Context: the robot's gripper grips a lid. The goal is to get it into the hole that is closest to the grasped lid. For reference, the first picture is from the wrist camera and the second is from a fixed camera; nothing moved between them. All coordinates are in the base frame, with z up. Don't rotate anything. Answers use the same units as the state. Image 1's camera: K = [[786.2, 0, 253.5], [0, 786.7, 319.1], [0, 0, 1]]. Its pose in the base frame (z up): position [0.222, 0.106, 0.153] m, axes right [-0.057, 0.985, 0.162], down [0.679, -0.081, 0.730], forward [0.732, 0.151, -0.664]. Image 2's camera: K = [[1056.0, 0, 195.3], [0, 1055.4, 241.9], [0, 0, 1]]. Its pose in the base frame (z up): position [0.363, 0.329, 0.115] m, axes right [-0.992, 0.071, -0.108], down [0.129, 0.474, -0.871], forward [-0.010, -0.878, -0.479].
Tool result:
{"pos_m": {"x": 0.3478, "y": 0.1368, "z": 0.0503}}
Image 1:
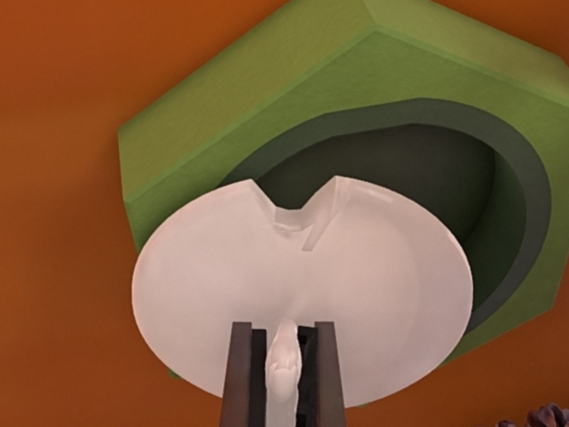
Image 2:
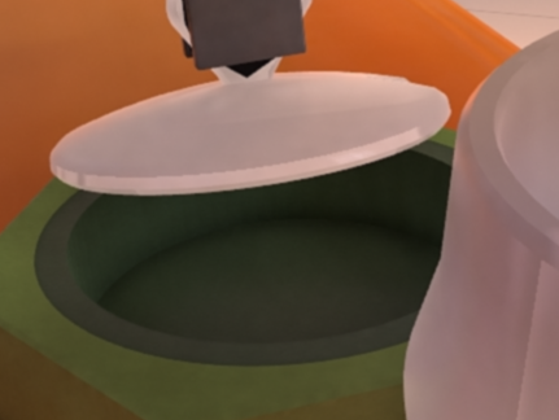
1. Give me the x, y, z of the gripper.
{"x": 0.3478, "y": 0.1368, "z": 0.0503}
